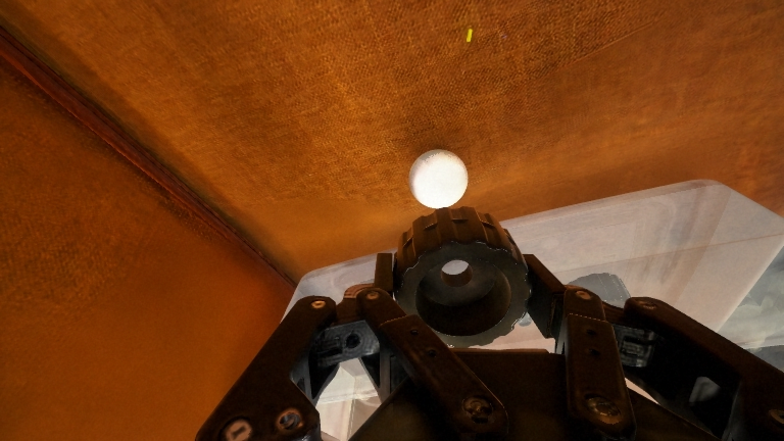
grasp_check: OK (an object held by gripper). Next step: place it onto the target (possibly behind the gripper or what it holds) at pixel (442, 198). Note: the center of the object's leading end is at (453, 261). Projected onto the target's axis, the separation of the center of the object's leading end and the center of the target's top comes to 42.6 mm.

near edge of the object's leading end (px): (439, 207)
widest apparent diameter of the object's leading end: 121 px
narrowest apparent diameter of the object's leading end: 103 px
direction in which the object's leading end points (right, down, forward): [0.05, -0.40, 0.91]
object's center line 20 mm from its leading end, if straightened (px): (461, 295)
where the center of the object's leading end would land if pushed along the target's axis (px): (439, 203)
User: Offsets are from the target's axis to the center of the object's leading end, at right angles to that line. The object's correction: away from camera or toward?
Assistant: Toward the camera.
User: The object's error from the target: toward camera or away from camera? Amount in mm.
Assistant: Away from camera, 3 mm.
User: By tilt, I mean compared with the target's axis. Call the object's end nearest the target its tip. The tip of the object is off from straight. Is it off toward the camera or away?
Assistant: away
